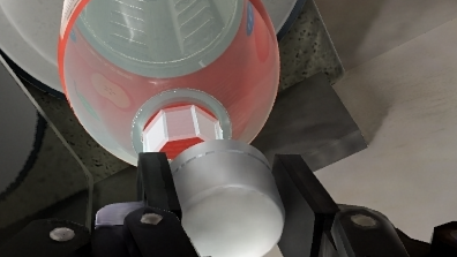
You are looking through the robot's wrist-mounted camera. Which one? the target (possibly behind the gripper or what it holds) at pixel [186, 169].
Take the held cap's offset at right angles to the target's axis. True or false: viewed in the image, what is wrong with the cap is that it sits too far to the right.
True
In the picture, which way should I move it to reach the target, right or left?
left
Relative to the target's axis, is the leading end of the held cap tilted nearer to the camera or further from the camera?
nearer
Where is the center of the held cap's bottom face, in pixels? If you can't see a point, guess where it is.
[216, 182]
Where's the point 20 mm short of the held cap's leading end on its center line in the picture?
[228, 231]
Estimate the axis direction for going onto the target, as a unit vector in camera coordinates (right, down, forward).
[-0.01, -0.55, 0.83]
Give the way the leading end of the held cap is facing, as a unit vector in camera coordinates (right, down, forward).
[-0.04, -0.62, 0.78]
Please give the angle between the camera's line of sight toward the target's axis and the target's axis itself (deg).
34°
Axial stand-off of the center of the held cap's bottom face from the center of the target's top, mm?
7.0 mm
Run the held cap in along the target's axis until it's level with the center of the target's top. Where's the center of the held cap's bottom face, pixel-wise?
[213, 168]
